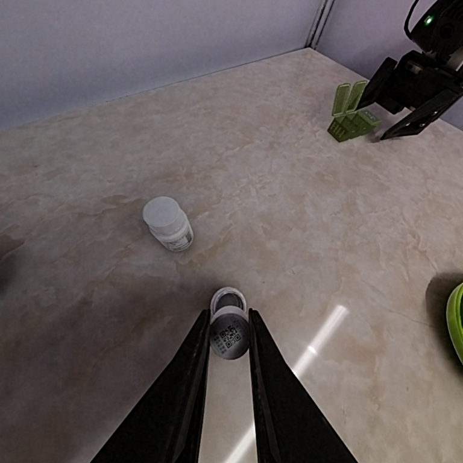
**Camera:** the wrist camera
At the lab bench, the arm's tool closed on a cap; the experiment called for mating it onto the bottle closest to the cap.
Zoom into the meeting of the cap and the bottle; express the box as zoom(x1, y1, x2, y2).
zoom(150, 260, 290, 400)
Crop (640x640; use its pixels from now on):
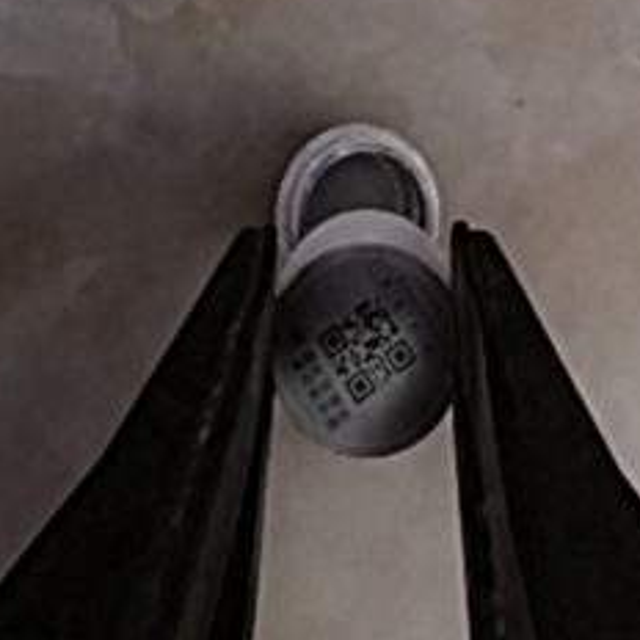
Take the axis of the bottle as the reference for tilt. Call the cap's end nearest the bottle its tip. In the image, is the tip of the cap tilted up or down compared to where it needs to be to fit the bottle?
up
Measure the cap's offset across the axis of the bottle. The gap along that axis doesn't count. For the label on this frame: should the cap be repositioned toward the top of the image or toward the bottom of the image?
Top
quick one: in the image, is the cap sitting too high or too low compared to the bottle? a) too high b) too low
b
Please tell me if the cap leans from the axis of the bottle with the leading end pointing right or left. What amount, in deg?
right, 6 degrees
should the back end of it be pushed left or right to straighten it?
right
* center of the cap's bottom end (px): (368, 307)
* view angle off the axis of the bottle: 6 degrees
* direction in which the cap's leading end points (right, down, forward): [0.01, 0.17, 0.98]
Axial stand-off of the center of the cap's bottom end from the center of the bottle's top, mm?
Unclear when looking along the axis: probably 0 to 13 mm. A side view would help.
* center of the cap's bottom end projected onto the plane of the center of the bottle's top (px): (365, 301)
